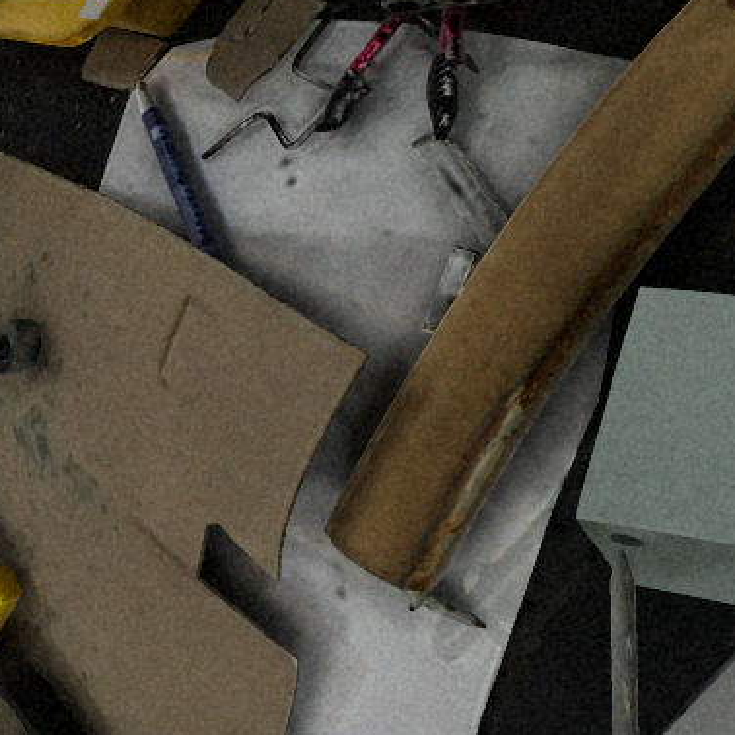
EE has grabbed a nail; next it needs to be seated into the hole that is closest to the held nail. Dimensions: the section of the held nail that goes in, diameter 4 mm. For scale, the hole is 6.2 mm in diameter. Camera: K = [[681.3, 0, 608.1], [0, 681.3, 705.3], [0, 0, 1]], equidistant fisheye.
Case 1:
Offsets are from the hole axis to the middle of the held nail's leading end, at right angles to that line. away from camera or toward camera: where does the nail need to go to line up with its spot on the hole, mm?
away from camera, 2 mm
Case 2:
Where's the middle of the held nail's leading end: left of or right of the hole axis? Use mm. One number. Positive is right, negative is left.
0
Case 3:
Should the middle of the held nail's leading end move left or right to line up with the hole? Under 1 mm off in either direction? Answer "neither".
neither
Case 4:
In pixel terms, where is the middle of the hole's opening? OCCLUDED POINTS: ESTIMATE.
(627, 540)
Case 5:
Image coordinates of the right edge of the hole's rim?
(645, 544)
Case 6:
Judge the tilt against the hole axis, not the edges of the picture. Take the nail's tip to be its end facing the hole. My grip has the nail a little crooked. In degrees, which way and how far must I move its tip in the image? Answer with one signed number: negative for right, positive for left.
-14.9°
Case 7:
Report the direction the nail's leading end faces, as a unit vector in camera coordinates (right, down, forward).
[-0.02, -1.00, -0.08]
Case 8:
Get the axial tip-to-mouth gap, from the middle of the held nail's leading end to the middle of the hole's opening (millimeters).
2 mm
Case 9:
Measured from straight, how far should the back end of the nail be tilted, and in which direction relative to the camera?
7.0°, toward the camera
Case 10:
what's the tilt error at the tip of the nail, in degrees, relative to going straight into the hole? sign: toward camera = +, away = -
+7.0°
